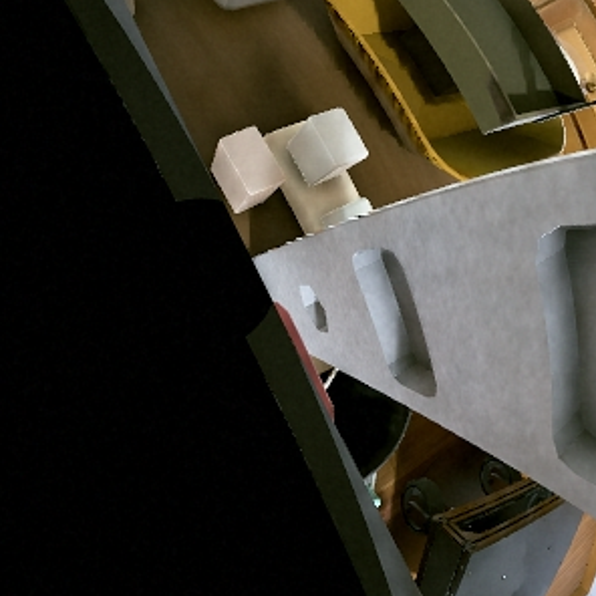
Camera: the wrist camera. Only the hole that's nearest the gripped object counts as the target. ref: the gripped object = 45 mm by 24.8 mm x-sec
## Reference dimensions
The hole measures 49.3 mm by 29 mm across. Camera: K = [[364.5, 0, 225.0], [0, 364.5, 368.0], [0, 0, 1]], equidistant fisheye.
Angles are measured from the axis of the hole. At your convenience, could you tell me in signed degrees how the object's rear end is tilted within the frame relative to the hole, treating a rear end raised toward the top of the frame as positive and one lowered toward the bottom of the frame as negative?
-2°
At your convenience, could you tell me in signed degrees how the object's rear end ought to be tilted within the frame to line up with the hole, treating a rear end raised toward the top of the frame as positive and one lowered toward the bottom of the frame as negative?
+2°
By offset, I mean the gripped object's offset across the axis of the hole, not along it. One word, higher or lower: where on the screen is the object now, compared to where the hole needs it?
higher
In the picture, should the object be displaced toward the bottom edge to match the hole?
Yes
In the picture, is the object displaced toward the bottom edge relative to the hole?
No
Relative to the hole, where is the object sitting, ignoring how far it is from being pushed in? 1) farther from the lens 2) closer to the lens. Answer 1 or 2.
1
